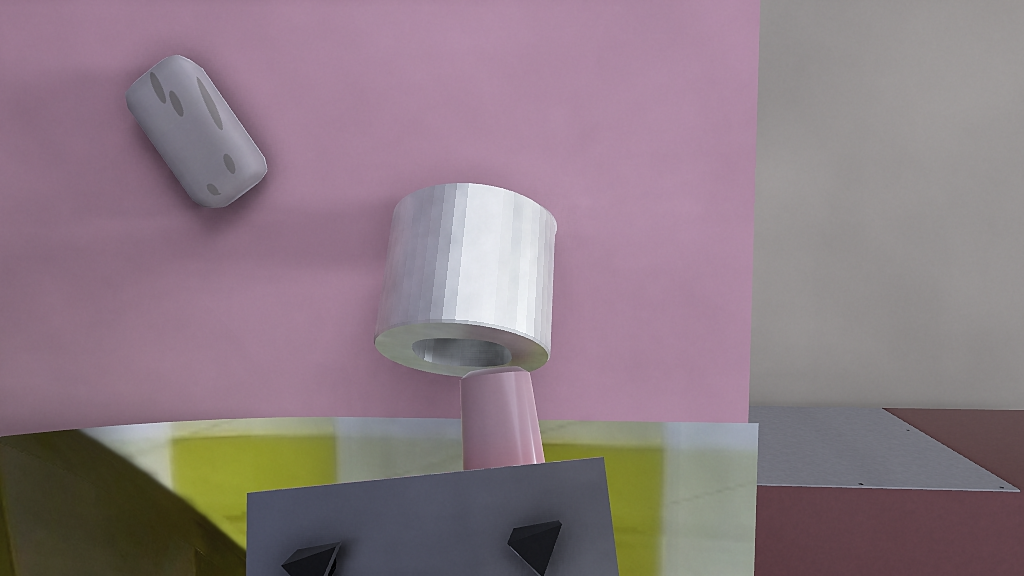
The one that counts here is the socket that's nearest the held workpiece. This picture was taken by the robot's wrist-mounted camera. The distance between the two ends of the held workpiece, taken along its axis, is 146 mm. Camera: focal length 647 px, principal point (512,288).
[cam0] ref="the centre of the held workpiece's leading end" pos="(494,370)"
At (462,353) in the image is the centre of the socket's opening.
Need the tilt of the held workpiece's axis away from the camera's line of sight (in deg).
83°
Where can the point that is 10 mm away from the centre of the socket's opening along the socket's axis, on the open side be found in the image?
(458,396)
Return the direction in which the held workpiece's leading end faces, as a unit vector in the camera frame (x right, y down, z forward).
[-0.11, -0.96, 0.24]
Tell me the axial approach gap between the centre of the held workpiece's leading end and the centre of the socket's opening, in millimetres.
2.8 mm
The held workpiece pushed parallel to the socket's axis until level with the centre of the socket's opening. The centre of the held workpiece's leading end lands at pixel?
(495,358)
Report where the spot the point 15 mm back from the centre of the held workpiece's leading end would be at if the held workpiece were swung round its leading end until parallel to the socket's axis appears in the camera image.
(489,436)
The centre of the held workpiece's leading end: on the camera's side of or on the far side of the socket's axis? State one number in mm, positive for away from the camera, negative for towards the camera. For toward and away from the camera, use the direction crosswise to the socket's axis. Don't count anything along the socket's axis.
2.1
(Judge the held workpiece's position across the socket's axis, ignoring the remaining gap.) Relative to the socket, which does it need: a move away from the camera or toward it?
toward
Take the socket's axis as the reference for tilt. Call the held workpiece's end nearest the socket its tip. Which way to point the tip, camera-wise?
Away from the camera.
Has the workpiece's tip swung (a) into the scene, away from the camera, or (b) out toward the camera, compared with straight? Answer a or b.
b
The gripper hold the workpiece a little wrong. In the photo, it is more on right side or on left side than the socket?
Right side
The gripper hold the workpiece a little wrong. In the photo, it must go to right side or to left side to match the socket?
Left side
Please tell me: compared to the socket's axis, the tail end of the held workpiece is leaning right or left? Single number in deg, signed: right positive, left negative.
10
